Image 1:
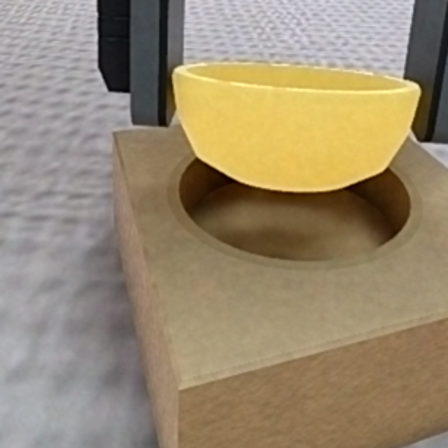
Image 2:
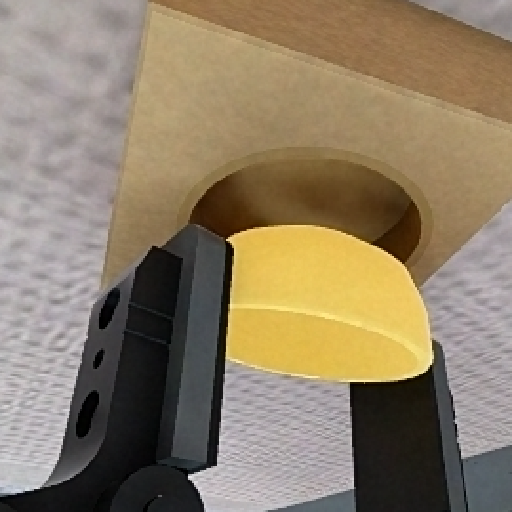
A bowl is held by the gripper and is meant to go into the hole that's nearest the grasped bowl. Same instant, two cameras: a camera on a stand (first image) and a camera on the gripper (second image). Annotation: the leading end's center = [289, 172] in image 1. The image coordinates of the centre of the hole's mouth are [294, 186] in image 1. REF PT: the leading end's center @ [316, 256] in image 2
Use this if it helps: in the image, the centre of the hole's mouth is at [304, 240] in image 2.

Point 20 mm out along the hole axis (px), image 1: [302, 97]
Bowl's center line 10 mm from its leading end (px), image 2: [308, 302]
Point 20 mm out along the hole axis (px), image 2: [307, 326]
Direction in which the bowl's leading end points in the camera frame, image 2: [0.15, -0.93, 0.35]
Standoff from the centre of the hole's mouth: 4.1 mm
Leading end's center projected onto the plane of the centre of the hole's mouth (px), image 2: [315, 239]
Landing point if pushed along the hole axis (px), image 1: [287, 190]

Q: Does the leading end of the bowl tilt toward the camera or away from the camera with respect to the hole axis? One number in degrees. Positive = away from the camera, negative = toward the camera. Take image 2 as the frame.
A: -10.5

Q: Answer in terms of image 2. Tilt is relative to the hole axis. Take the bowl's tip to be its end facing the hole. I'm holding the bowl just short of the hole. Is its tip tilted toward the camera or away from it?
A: Toward the camera.

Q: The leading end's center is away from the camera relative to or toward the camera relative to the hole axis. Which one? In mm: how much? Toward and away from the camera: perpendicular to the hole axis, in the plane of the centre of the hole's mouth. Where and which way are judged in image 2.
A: Toward, 0.2 mm

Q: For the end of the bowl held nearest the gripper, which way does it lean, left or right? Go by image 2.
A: left

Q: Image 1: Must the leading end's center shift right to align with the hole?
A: Yes

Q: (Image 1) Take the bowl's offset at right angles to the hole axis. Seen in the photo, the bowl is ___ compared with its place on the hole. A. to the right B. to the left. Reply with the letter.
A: B
